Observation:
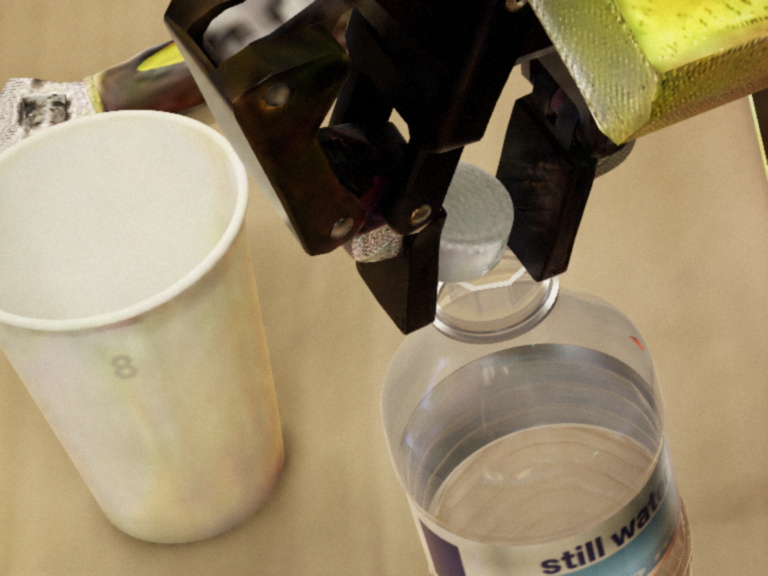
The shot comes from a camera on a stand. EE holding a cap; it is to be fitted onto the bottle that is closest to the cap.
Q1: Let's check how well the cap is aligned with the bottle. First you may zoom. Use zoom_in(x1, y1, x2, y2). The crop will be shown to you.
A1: zoom_in(340, 90, 610, 360)
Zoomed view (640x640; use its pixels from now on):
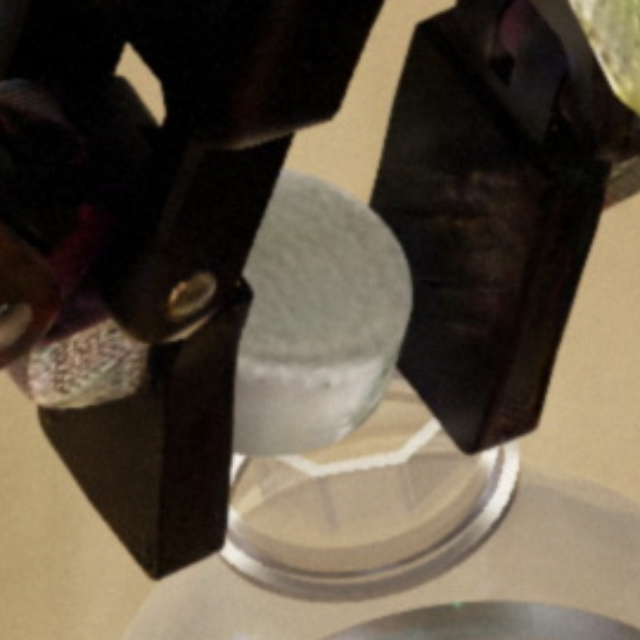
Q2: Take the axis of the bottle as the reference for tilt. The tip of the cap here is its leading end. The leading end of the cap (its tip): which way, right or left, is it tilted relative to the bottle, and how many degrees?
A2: Left, 16°
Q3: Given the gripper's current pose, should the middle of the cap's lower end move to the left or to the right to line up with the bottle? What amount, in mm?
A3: 8 mm right
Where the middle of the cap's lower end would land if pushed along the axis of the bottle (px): [273, 437]
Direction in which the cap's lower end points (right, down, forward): [-0.09, 0.62, 0.78]
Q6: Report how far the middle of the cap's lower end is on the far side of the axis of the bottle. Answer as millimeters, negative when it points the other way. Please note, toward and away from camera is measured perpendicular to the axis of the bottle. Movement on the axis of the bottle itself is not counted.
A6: -3
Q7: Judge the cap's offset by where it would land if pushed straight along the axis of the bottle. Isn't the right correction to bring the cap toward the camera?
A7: No
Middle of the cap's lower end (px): [248, 343]
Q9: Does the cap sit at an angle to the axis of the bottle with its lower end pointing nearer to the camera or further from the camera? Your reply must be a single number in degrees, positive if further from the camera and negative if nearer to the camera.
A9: 9
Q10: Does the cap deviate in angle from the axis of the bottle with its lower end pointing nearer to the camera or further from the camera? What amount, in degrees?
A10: 9 deg further
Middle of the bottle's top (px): [352, 393]
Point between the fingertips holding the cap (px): [282, 439]
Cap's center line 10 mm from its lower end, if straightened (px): [227, 263]
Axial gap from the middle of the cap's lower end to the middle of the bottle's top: 12 mm
